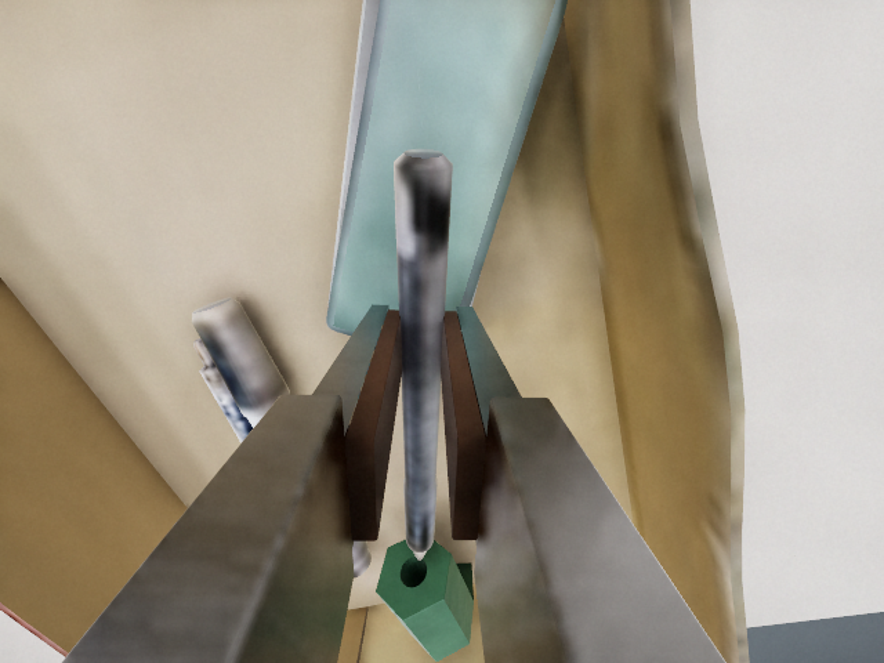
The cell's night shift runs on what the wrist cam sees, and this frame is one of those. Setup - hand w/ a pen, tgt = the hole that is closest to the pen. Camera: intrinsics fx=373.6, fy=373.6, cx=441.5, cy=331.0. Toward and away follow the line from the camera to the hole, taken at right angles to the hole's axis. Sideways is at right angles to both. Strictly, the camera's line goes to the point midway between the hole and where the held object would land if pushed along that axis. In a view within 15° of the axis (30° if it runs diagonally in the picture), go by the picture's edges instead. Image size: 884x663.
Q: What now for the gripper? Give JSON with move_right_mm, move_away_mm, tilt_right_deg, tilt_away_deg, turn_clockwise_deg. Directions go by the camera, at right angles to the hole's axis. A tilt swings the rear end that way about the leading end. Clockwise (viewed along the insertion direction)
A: {"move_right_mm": -4.6, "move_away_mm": -1.8, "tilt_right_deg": -11, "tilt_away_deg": 11, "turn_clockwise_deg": 0}
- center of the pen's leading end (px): (419, 559)
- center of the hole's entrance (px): (413, 571)
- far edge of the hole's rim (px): (406, 560)
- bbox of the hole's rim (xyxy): [400, 556, 427, 587]
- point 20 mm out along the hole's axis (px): (399, 549)
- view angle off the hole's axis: 28°
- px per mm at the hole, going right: 2.6
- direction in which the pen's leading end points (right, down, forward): [-0.04, 0.79, 0.61]
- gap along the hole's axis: 0.9 mm
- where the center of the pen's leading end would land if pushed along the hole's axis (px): (420, 560)
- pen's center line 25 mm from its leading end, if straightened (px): (402, 530)
